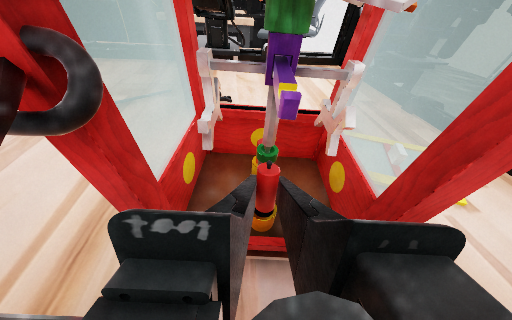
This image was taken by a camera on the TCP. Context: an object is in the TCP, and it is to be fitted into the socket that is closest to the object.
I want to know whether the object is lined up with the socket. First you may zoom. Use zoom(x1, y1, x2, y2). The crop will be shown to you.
zoom(210, 130, 310, 230)
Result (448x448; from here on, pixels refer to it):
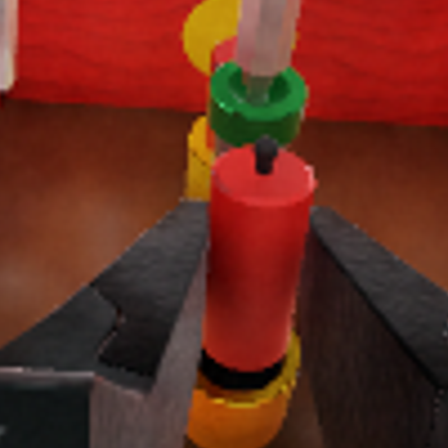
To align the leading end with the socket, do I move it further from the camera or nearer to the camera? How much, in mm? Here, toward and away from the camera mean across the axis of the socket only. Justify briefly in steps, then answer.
Leading end at [243, 338], socket at [238, 346]
Gap along the axis ≈ 4.2 mm
Pushed straight in, it lands at [241, 352]
Its miss has a component of 4.6 px nearer to the camera
Scale that way ≈ 5.52 px/mm
Offset = 4.6 / 5.52 = 0.8 mm
So: Further, 0.8 mm
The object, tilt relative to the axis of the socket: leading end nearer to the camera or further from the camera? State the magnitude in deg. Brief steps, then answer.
Leading end at [243, 338]
30 mm back along its center line: [262, 183]
If it were straight, that would be at [265, 214]
The difference has a component of 33.9 px further from the camera
At about 5.62 px/mm, that's 33.9 / 5.62 = 6.0 mm
Its top leans asin(6.0 / 30) = 12° that way, so its leading end points nearer to the camera
So: Nearer, 12°
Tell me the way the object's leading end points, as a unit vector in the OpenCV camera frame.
[-0.06, 0.85, 0.53]
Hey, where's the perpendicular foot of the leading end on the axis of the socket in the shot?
[240, 332]
